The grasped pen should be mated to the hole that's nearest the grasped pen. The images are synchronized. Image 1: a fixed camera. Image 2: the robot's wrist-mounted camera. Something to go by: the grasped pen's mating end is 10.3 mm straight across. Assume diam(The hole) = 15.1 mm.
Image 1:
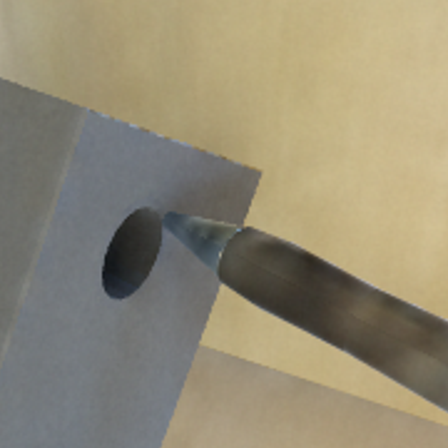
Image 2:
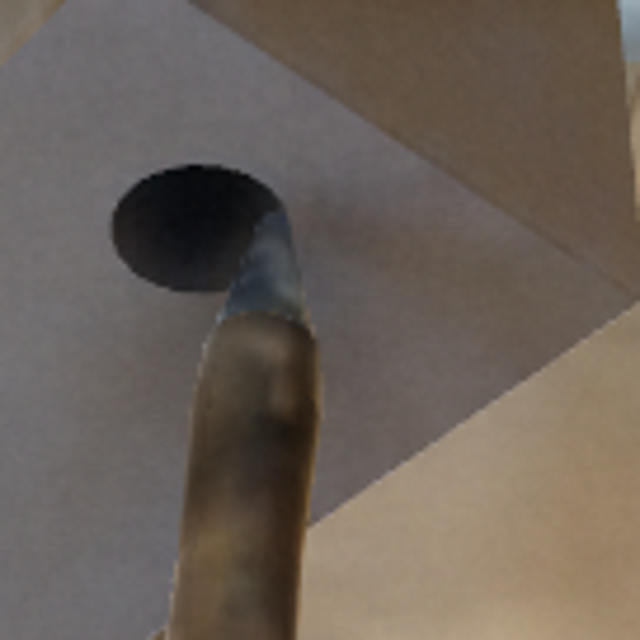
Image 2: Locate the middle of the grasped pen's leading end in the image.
x=275, y=220
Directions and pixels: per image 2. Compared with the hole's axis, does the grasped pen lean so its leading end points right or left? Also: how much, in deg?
4° right
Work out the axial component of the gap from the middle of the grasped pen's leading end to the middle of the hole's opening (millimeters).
2.0
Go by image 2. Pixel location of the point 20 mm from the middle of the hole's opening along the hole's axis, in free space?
x=197, y=421
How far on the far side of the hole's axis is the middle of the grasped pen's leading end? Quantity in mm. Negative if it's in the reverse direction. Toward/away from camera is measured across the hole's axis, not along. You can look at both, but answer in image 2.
-3.5
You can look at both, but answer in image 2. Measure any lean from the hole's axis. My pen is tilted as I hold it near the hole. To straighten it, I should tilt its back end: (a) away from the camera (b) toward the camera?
b
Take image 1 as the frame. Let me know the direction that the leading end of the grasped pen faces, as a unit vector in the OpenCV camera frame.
[-0.74, -0.43, 0.52]
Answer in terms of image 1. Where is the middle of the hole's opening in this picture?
x=133, y=253
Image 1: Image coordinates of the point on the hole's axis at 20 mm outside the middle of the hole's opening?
x=246, y=303
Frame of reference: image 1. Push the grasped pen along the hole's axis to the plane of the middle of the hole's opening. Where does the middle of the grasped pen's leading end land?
x=155, y=214
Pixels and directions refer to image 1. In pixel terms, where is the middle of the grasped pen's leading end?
x=166, y=218
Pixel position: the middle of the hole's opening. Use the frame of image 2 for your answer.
x=200, y=231
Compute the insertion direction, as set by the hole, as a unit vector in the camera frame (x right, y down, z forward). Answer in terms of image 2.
[0.01, -0.89, 0.45]
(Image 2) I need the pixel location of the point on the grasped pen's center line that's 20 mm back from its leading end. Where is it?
x=256, y=419
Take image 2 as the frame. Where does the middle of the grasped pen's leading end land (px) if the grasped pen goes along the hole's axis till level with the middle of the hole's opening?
x=275, y=201
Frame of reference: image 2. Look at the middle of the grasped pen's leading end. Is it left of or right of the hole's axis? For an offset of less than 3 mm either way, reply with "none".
Right
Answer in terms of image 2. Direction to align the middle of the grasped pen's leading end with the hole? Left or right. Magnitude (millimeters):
6.2 mm left
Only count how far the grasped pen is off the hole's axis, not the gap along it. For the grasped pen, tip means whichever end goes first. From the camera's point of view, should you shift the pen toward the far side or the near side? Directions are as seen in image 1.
The near side
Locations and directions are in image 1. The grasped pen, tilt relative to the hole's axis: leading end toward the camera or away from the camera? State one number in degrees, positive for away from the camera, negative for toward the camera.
1
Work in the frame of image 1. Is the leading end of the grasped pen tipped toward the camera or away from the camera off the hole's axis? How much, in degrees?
1° away
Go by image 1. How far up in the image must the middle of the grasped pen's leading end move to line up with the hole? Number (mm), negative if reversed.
-6.9
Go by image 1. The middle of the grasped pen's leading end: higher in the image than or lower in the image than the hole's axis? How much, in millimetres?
6.9 mm higher
